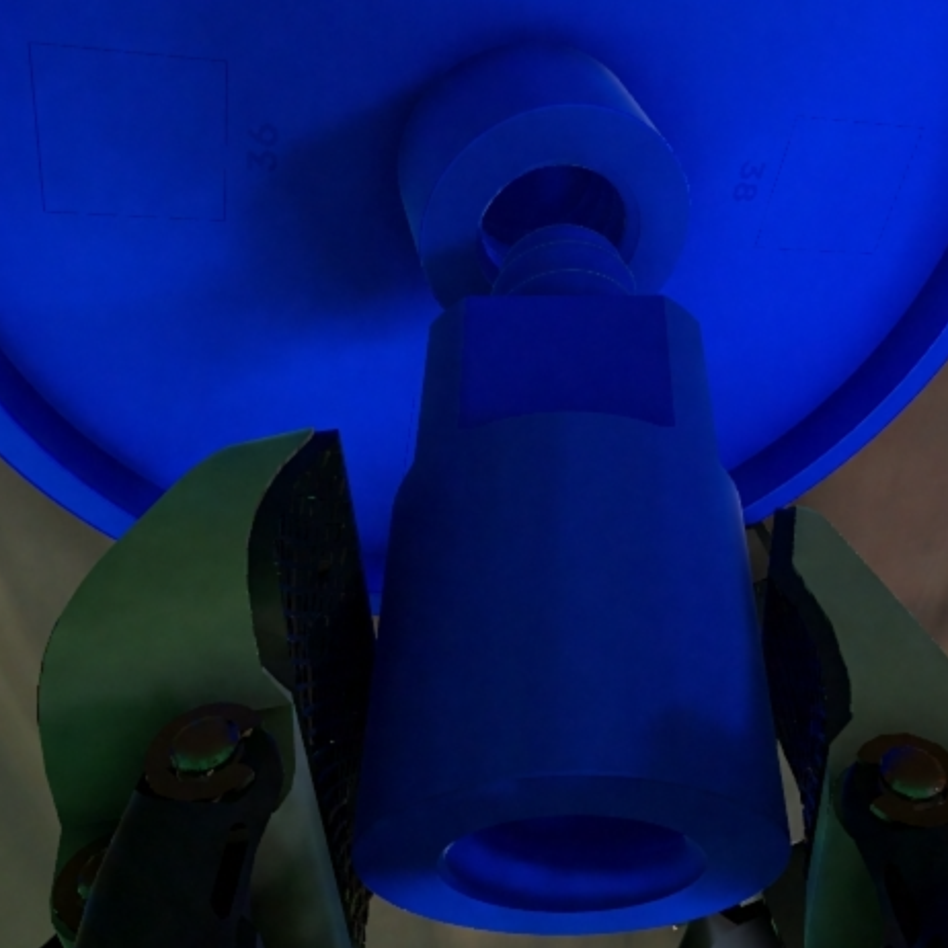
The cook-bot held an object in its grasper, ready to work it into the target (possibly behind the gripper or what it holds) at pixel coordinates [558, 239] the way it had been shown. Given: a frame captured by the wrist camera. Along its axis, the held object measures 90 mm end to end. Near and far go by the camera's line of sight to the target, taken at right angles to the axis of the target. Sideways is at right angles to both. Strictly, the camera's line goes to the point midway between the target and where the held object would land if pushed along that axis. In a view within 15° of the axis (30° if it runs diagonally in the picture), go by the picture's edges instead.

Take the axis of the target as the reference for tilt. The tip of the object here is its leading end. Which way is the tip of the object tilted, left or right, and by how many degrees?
Right, 16 degrees
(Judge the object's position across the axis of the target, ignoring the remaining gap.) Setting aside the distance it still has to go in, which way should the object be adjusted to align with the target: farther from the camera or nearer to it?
Nearer
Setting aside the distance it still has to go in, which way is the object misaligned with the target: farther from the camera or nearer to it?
Farther
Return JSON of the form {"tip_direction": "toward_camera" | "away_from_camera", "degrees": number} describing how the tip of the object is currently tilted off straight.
{"tip_direction": "toward_camera", "degrees": 3}
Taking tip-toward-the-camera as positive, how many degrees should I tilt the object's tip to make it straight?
-3 degrees
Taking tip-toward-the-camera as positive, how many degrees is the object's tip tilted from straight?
3 degrees
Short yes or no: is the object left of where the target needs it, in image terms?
Yes
